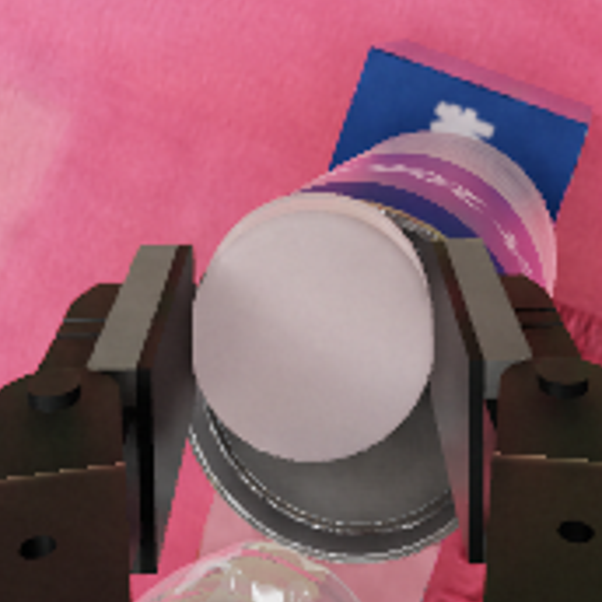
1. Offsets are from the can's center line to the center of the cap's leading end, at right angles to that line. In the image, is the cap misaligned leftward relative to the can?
Yes
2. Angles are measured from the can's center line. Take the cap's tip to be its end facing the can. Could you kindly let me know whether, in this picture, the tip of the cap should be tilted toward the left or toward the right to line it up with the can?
The tip should be tilted toward the right.
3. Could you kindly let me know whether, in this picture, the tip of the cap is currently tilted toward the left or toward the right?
The tip is tilted toward the left.
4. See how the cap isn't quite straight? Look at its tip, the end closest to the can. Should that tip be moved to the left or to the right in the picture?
Right
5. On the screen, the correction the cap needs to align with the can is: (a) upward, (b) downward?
(b) downward
